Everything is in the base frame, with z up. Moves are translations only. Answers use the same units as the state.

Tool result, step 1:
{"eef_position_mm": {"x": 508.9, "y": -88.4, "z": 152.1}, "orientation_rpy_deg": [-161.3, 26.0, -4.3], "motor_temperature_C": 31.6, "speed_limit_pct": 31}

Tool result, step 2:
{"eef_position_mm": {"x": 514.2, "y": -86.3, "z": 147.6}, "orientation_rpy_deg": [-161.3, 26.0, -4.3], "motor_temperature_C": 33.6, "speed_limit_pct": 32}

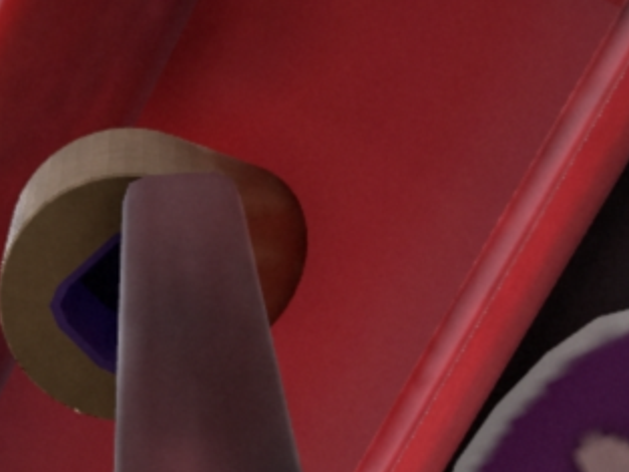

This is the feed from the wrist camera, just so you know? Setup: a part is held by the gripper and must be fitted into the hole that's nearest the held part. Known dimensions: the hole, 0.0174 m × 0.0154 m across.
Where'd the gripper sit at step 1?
{"x": 508.9, "y": -88.4, "z": 152.1}
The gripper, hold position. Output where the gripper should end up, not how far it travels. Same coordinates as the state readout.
{"x": 514.2, "y": -86.3, "z": 147.6}
